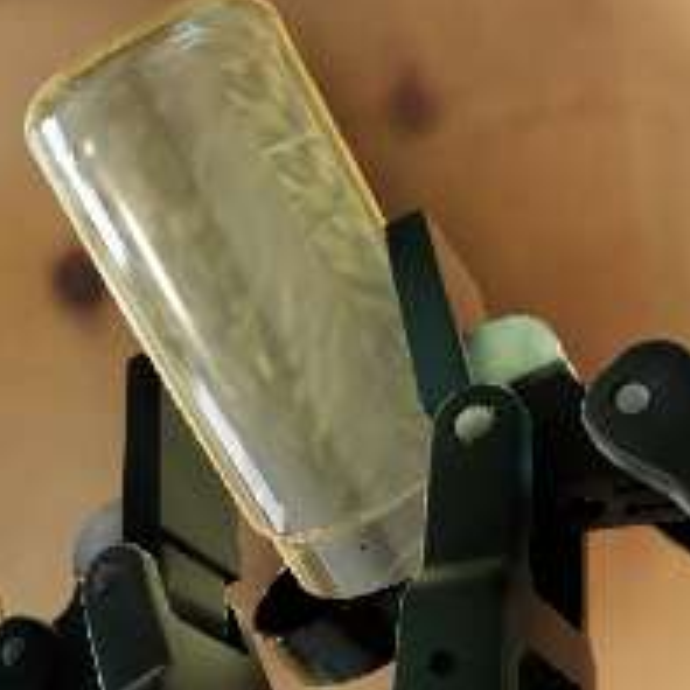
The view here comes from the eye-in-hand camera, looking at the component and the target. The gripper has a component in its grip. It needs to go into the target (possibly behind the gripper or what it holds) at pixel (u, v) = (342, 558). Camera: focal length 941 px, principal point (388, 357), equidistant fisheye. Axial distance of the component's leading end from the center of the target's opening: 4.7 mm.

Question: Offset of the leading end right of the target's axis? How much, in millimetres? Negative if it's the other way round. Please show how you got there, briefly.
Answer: Leading end at (398, 522), target at (342, 558)
Gap along the axis ≈ 4.7 mm
Pushed straight in, it lands at (414, 542)
Its miss has a component of 66.2 px right
Scale that way ≈ 5.52 px/mm
Offset = 66.2 / 5.52 = 12.0 mm
Final answer: 12.0
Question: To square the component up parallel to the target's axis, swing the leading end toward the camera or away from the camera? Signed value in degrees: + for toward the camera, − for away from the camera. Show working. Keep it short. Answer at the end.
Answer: If it were straight, the component would be seen about 71° from end-on
It's seen about 65° from end-on
Its back end leans 71 - 65 = 6° toward the camera, so its leading end points away from the camera
Final answer: 6
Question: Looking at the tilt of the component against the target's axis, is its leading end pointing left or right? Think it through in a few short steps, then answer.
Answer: Leading end at (398, 522)
50 mm back along its center line: (254, 266)
If it were straight, that would be at (222, 284)
The difference has a component of 34.8 px right
At about 6.27 px/mm, that's 34.8 / 6.27 = 5.6 mm
Its back end leans asin(5.6 / 50) = 6° that way, so its leading end points left
Final answer: Left
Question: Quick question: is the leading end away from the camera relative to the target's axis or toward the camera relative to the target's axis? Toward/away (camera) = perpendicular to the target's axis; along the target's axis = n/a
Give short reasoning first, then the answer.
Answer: Leading end at (398, 522), target at (342, 558)
Gap along the axis ≈ 4.7 mm
Pushed straight in, it lands at (414, 542)
Its miss has a component of 31.4 px toward the camera
Scale that way ≈ 1.86 px/mm
Offset = 31.4 / 1.86 = 16.9 mm
Final answer: Toward
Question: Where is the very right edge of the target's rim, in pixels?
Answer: (429, 491)
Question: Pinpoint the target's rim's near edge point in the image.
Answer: (363, 592)
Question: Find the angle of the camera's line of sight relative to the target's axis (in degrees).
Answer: 71°
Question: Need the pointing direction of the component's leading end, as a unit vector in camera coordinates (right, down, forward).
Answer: [0.45, 0.85, 0.27]
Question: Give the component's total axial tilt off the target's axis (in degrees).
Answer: 9°
